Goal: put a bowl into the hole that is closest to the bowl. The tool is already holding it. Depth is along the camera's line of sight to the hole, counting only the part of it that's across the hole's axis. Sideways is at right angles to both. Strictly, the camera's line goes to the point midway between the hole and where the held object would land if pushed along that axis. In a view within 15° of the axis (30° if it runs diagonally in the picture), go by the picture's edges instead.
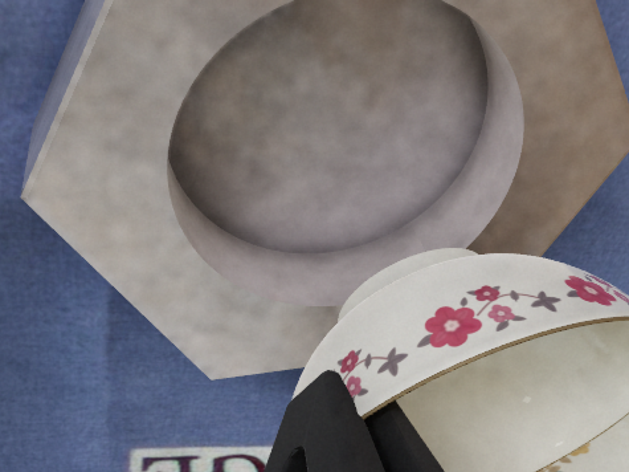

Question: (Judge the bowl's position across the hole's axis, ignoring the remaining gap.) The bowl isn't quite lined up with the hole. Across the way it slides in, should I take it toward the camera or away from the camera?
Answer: toward
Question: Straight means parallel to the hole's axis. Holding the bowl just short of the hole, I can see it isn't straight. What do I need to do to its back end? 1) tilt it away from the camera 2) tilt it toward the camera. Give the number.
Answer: 2
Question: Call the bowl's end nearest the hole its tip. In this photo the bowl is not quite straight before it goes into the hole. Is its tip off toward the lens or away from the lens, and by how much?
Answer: Toward the lens, 18.6°
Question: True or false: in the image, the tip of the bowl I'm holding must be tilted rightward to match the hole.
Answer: True
